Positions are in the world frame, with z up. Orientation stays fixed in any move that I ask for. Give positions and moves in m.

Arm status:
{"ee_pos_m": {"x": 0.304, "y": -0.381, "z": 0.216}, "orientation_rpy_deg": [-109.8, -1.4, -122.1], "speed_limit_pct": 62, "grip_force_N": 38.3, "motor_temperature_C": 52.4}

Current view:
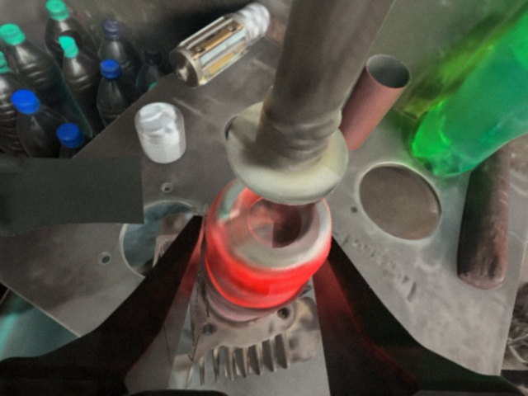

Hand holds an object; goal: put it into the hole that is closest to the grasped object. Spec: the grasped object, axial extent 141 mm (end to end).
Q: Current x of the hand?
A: 0.304
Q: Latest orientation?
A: [-109.8, -1.4, -122.1]
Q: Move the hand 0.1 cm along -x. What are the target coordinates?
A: {"x": 0.303, "y": -0.381, "z": 0.216}
